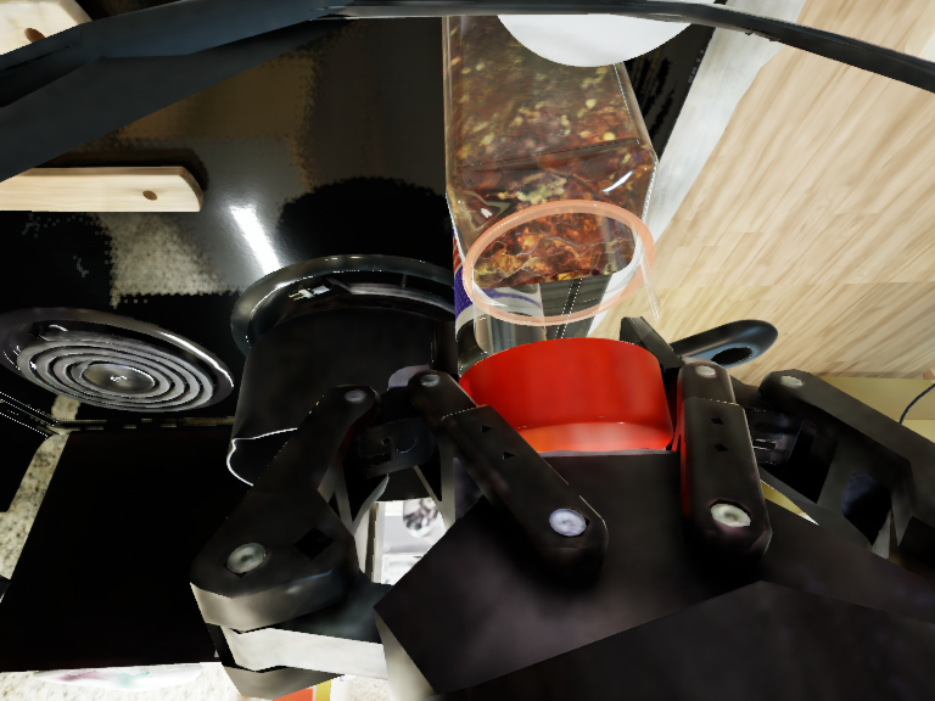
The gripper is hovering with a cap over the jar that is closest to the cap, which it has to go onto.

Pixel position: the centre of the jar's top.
(556, 276)
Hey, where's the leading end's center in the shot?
(555, 383)
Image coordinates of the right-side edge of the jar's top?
(656, 258)
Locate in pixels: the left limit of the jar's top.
(464, 291)
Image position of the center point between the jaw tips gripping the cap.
(533, 341)
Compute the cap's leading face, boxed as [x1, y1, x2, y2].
[457, 337, 659, 415]
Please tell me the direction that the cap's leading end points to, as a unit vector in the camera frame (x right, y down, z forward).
[-0.04, -0.89, 0.44]
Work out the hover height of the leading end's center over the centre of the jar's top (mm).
29.6 mm
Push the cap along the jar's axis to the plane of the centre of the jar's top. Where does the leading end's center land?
(543, 298)
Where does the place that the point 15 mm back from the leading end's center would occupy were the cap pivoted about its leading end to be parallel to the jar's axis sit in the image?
(562, 433)
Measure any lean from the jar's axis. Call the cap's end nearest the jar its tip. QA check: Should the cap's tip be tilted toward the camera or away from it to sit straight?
The tip should be tilted 3.5° away from the camera.
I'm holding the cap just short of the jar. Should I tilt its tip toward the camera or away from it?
Away from the camera.
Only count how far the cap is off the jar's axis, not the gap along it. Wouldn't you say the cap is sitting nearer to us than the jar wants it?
No
